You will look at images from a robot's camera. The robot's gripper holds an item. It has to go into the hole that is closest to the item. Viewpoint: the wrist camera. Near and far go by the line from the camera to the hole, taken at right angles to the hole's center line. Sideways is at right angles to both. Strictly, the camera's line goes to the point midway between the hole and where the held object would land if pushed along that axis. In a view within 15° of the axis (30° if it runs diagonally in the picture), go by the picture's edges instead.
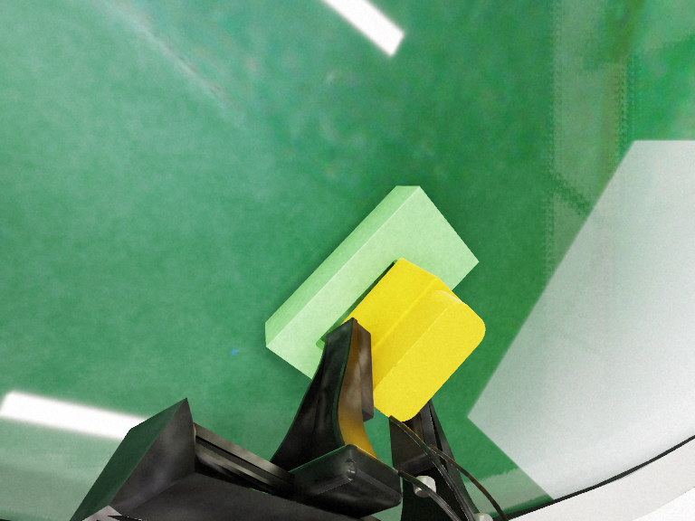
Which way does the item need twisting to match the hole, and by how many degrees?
Clockwise, 2°
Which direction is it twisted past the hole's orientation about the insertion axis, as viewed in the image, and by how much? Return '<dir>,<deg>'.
counterclockwise,2
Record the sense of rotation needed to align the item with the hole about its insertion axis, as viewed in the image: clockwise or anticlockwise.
clockwise
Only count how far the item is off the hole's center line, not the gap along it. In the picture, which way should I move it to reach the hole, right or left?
left
